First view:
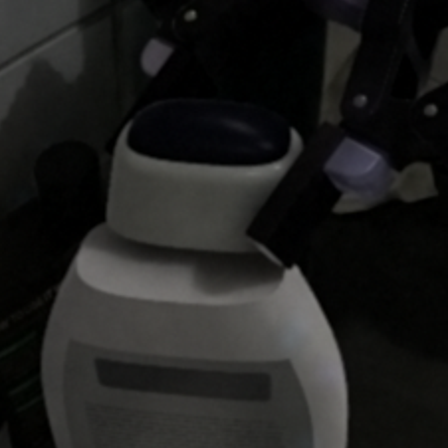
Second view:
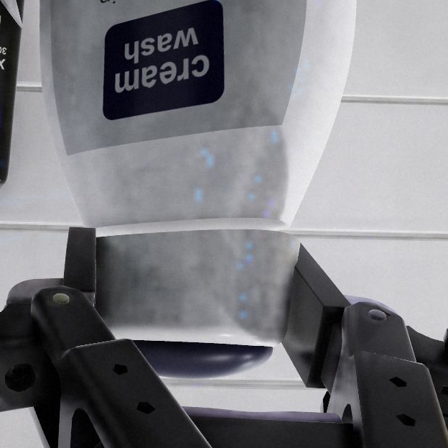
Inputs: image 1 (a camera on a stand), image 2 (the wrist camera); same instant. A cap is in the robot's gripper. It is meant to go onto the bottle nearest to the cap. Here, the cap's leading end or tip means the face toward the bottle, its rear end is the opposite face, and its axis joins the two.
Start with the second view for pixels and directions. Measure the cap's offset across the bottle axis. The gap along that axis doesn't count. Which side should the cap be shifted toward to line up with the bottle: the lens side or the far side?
the far side
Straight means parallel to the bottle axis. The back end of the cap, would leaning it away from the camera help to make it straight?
Yes
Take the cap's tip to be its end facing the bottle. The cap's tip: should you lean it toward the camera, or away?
toward
